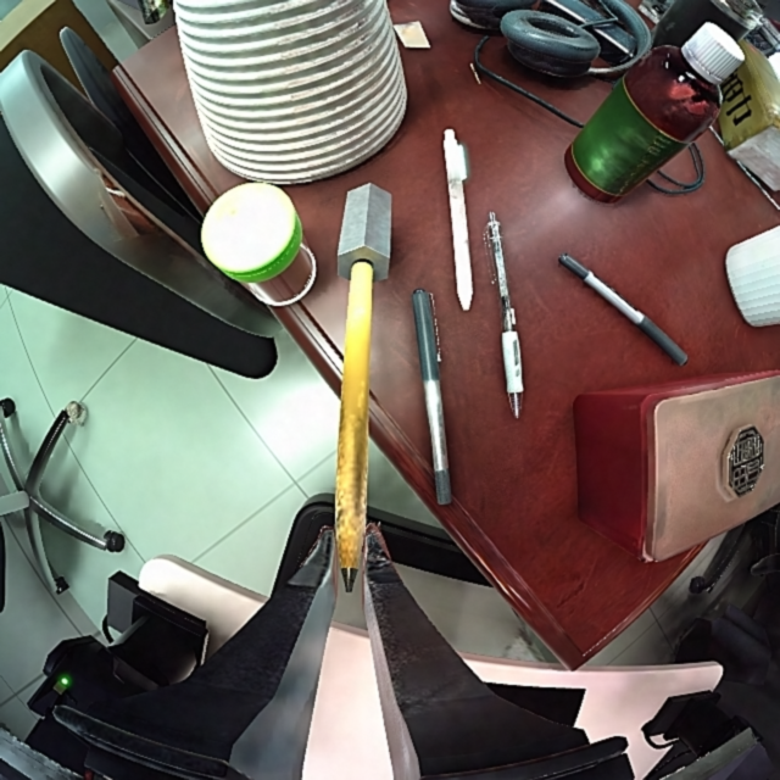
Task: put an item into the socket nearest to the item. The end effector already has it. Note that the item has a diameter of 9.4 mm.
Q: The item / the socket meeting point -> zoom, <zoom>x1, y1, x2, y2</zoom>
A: <zoom>290, 210, 420, 340</zoom>
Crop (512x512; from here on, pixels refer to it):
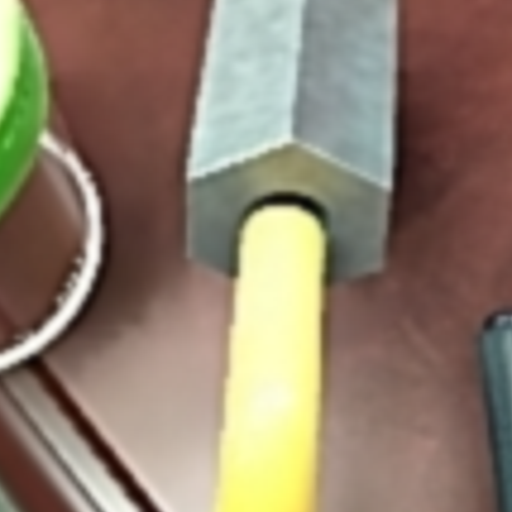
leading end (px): (283,238)
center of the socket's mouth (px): (287,225)
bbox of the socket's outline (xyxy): [241, 192, 333, 257]
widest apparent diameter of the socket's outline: 93 px
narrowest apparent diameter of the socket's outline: 65 px
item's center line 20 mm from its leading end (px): (276,349)
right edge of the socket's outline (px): (333,229)
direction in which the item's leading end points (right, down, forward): [-0.01, -0.81, 0.58]
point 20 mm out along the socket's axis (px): (276,352)
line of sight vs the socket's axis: 45°
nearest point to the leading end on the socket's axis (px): (285,241)
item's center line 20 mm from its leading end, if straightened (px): (272,368)
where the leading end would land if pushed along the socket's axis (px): (284,222)
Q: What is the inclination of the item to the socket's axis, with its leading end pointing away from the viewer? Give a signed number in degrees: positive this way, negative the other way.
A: 9
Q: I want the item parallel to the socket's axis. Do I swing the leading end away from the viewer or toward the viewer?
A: toward
